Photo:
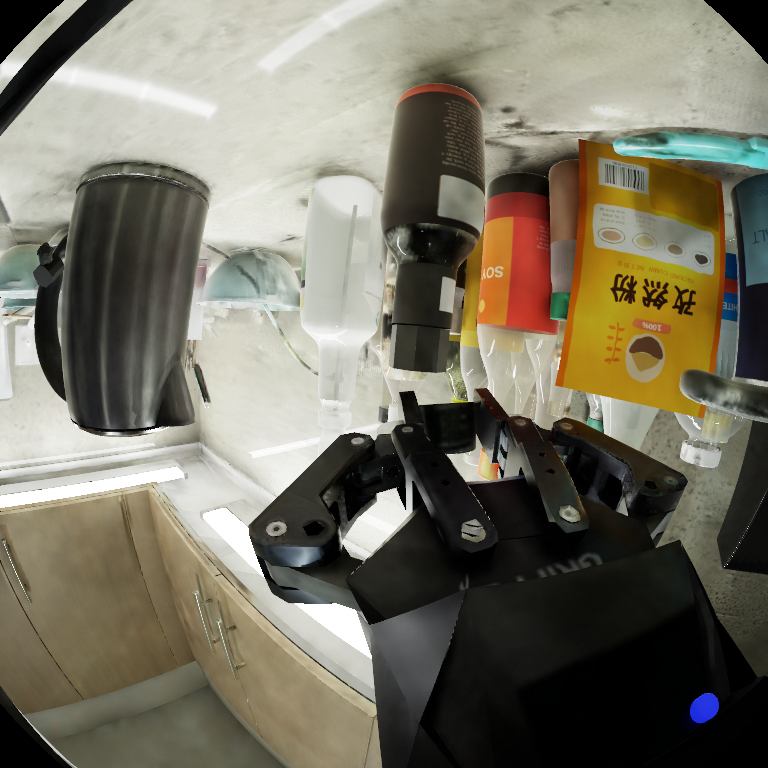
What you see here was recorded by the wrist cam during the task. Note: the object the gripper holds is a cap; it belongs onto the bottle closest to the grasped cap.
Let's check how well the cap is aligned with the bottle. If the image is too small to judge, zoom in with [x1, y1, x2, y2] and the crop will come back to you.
[370, 340, 540, 510]
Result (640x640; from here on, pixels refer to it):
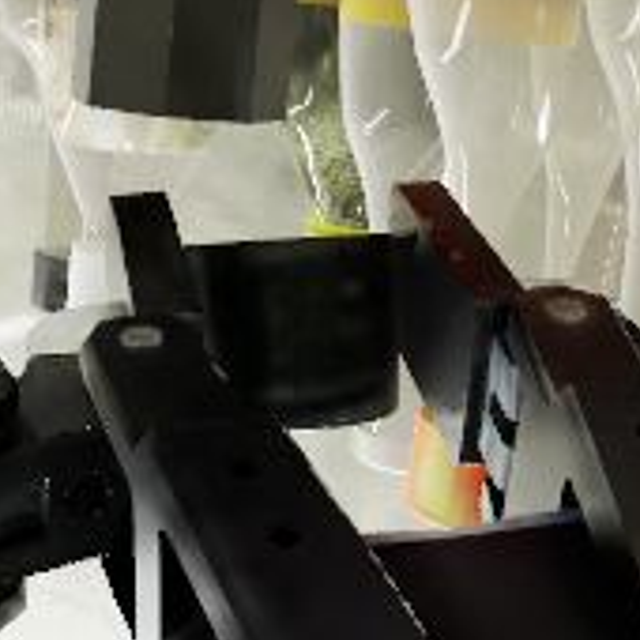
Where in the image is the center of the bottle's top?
(176, 109)
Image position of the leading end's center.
(271, 240)
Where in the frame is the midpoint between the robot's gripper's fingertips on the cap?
(275, 257)
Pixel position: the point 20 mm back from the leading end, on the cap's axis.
(279, 387)
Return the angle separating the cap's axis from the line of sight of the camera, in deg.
89°
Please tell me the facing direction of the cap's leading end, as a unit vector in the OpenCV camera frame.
[-0.06, -1.00, 0.08]
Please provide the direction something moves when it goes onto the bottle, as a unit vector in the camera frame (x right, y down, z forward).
[0.08, -0.99, -0.14]
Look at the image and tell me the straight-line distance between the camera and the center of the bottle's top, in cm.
17.1 cm
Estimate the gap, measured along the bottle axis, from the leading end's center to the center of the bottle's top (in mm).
16.6 mm
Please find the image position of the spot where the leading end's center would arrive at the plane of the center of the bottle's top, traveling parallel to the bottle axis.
(284, 118)
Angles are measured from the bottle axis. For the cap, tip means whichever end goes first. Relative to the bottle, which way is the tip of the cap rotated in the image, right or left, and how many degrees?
Left, 10 degrees
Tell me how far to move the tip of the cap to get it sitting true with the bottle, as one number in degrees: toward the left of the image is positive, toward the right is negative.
-10°
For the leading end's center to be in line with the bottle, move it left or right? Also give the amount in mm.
left, 14.4 mm
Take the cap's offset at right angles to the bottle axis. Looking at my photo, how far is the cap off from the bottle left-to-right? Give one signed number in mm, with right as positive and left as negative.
+14.4 mm
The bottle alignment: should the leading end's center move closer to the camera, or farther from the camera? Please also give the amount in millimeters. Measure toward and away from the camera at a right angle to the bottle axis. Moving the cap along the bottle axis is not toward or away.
Unclear from this view: somewhere between 12.0 mm closer and 10.0 mm farther. A closer look or another angle would help.
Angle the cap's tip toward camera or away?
toward
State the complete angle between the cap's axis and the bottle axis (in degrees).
15°
